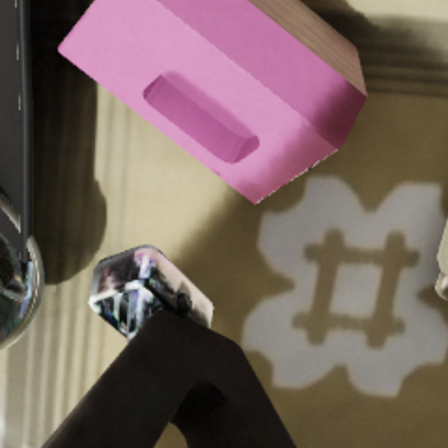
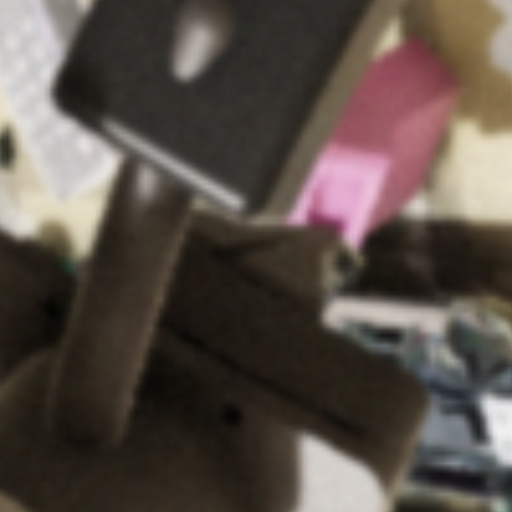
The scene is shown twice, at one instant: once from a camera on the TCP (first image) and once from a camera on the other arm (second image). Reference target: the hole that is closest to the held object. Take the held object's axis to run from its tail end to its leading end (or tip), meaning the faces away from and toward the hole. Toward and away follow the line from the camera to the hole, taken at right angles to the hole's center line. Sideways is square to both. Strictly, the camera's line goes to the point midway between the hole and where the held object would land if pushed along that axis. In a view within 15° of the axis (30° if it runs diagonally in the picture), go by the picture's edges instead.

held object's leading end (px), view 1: [154, 284]
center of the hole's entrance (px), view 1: [201, 117]
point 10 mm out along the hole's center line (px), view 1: [173, 161]
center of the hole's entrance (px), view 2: [333, 203]
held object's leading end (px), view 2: [326, 270]
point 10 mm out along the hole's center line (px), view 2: [332, 231]
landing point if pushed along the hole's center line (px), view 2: [331, 180]
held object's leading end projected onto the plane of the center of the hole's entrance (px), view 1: [243, 137]

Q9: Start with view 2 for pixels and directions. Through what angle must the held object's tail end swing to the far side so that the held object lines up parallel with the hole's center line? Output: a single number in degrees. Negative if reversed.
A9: 24

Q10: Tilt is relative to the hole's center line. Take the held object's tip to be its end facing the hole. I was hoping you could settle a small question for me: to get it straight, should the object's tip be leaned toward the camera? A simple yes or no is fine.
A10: Yes

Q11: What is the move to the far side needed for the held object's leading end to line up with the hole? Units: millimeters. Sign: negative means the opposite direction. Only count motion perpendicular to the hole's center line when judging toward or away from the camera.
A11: 7.6

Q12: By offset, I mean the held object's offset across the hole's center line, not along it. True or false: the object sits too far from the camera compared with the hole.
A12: False

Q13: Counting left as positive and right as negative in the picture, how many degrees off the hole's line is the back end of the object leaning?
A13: 13°

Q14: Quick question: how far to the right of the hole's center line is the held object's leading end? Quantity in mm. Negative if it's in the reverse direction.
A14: -1.1

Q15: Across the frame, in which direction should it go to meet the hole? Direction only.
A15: right

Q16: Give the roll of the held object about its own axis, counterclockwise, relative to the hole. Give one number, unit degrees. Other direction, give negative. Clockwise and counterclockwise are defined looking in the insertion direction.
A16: -27

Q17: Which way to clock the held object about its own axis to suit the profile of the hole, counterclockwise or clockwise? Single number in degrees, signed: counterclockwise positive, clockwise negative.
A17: 27

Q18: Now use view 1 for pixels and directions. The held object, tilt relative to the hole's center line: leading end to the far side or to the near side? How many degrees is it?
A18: far side, 15°
